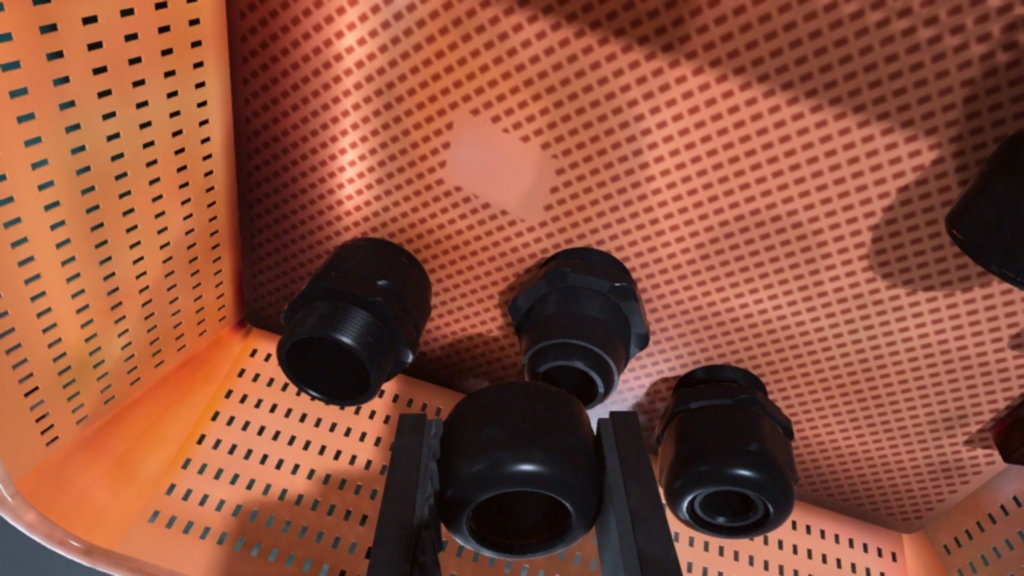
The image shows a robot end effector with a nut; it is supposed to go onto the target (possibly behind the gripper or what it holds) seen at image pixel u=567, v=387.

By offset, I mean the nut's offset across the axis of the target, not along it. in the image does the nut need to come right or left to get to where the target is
right
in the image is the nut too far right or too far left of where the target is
too far left
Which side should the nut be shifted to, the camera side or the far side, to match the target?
The camera side, 3.5 mm.
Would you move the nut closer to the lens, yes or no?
Yes
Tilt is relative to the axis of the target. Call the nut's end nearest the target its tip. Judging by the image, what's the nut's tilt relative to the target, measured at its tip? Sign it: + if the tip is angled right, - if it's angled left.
-12°
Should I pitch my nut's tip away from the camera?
No.
